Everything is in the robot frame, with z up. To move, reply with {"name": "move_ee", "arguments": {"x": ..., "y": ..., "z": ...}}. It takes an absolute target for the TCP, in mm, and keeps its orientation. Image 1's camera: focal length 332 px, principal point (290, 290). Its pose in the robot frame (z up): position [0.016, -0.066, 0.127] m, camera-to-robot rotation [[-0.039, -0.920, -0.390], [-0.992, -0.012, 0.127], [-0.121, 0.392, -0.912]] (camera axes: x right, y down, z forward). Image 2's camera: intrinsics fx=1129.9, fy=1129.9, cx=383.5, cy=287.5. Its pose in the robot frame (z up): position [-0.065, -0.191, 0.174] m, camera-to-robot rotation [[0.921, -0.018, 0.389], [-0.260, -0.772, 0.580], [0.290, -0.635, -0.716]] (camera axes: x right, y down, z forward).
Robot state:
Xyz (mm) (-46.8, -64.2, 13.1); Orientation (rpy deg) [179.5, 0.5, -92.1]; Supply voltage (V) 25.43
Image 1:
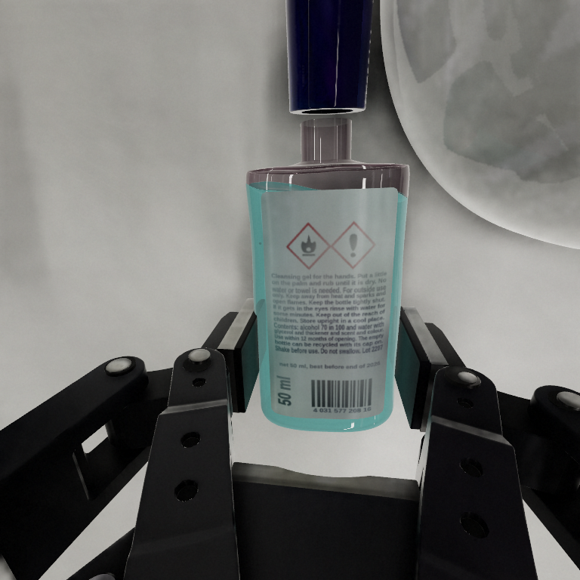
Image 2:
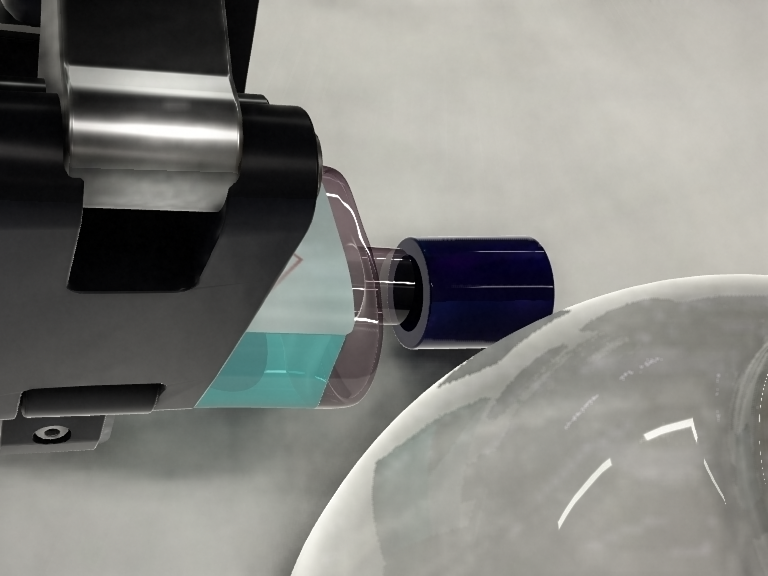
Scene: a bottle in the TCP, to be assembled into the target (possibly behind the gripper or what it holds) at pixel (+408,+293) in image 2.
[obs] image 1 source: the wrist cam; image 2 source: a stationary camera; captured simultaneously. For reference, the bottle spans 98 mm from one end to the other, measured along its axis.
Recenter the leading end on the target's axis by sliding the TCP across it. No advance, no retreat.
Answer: {"name": "move_ee", "arguments": {"x": -46.8, "y": -64.5, "z": 11.3}}
